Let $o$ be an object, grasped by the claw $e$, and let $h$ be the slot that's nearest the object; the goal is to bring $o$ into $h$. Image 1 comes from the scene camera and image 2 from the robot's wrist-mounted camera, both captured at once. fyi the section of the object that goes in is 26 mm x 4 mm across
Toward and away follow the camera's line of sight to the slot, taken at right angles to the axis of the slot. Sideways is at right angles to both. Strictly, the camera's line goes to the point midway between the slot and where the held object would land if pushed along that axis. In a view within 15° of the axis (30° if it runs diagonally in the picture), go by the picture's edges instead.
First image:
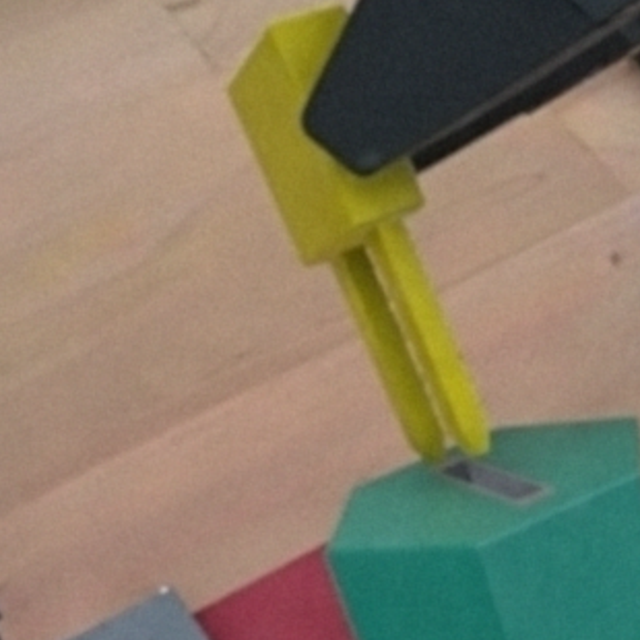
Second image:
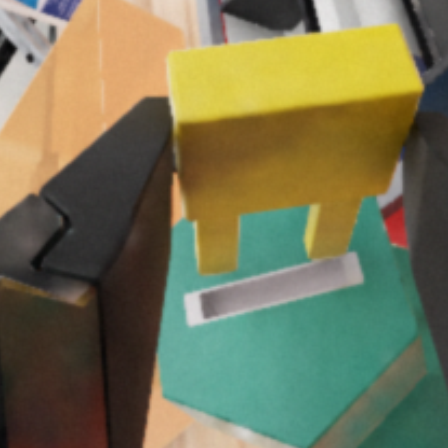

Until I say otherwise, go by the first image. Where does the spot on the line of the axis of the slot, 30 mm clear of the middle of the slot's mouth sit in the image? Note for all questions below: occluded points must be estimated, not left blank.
[424, 279]
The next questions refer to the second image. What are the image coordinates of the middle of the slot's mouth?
[272, 288]
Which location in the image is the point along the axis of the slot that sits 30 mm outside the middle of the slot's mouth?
[234, 228]
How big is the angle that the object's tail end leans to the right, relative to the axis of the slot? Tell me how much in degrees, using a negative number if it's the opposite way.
+13
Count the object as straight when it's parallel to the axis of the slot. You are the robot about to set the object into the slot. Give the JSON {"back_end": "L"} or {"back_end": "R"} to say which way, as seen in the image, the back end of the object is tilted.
{"back_end": "R"}
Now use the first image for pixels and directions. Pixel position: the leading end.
[457, 458]
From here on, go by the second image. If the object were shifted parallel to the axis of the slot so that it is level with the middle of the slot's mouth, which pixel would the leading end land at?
[274, 270]
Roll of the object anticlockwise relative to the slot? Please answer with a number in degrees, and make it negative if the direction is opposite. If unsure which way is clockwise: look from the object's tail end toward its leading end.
-1
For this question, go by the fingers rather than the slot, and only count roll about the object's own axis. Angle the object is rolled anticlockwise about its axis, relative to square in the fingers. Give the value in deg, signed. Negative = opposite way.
+10
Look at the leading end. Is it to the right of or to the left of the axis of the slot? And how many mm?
right, 2 mm
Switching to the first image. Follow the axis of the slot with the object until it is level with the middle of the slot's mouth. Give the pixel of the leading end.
[466, 486]
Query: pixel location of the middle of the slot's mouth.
[488, 479]
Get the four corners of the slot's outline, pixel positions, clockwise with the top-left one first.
[436, 471], [464, 459], [545, 488], [515, 501]
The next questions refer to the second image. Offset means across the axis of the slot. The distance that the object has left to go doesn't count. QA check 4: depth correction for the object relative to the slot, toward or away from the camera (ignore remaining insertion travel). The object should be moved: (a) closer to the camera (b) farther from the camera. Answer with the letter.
a
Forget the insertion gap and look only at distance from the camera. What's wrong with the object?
Too far from the camera.
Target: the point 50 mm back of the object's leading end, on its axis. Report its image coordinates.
[287, 115]
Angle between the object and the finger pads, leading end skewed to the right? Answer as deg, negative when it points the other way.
0
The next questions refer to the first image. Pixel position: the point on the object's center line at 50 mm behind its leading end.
[313, 121]
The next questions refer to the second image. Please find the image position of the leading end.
[270, 262]
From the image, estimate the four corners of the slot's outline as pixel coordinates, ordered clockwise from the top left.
[199, 293], [340, 257], [348, 283], [203, 320]
